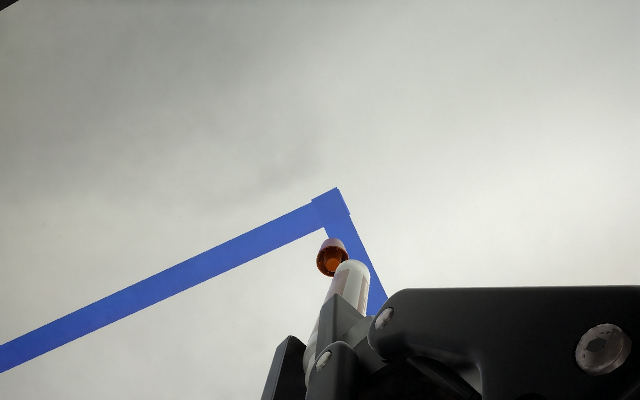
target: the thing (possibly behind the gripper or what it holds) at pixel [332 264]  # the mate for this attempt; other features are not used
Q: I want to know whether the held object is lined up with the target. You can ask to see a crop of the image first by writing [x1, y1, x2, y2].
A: [300, 220, 400, 320]
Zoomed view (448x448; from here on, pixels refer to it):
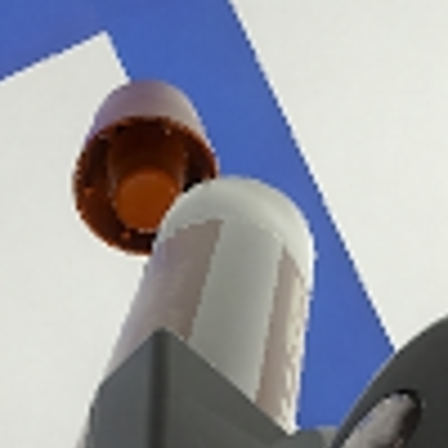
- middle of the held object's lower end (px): (235, 252)
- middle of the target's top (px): (147, 201)
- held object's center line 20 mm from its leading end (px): (221, 309)
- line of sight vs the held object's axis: 17°
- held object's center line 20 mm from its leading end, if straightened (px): (244, 327)
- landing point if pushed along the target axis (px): (226, 176)
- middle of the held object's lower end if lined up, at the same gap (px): (147, 280)

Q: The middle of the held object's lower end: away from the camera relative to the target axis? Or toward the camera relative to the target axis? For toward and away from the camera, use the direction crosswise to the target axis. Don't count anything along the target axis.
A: toward

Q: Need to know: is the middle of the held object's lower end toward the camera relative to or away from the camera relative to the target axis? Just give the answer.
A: toward

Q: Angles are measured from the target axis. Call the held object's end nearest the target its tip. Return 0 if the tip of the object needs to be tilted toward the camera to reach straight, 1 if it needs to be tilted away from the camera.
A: 0

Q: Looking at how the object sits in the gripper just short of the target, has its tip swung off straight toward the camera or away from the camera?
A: Its tip has swung 6° away from the camera.

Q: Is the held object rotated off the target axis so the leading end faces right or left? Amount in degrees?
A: 7° right

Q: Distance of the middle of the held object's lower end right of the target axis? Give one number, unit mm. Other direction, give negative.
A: 10.1

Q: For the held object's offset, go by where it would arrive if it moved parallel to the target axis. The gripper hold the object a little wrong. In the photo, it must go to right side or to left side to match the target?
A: Left side
